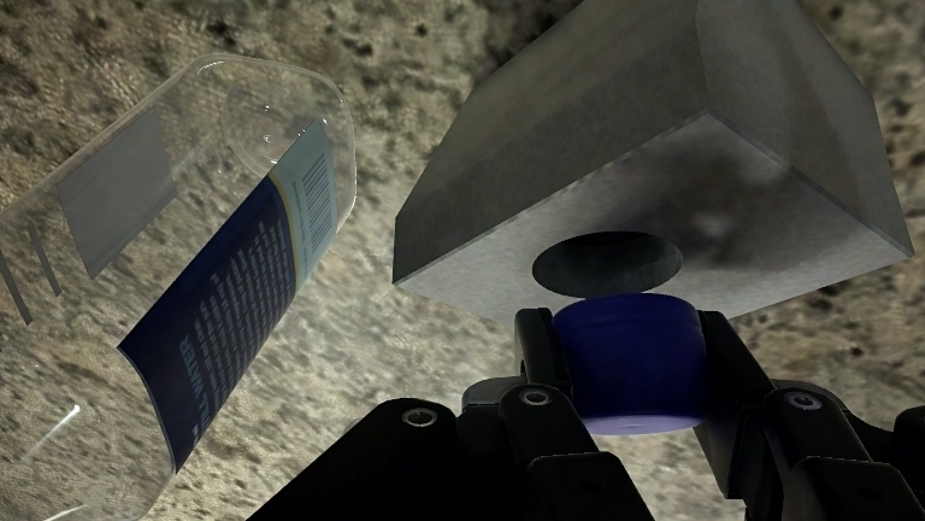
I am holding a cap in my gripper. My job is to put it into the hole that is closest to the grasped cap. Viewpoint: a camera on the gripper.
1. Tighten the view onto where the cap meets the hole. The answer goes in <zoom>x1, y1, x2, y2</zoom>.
<zoom>450, 170, 780, 500</zoom>
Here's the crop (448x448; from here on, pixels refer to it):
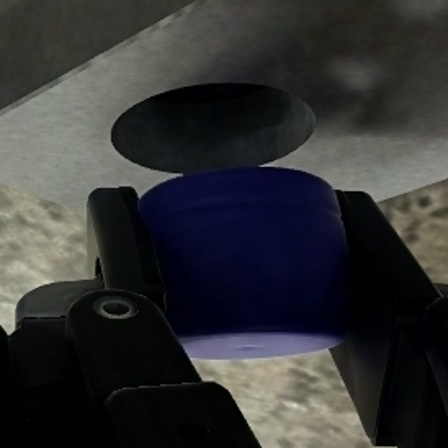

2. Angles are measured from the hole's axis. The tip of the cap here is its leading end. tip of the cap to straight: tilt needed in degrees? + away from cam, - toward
+7°

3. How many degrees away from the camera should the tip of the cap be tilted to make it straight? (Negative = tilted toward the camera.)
7°

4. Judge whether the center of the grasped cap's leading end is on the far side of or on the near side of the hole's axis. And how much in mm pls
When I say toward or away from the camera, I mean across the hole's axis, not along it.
near side, 0.7 mm

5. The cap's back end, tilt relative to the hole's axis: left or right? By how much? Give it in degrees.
0 deg

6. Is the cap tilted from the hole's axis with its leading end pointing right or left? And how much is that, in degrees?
0 deg
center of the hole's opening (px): (211, 132)
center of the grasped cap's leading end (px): (232, 193)
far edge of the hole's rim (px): (216, 173)
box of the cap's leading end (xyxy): [135, 162, 332, 219]
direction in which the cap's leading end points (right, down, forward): [-0.02, -0.93, 0.35]
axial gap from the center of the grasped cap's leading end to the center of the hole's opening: 11.1 mm
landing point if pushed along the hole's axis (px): (226, 129)
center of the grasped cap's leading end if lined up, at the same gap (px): (217, 196)
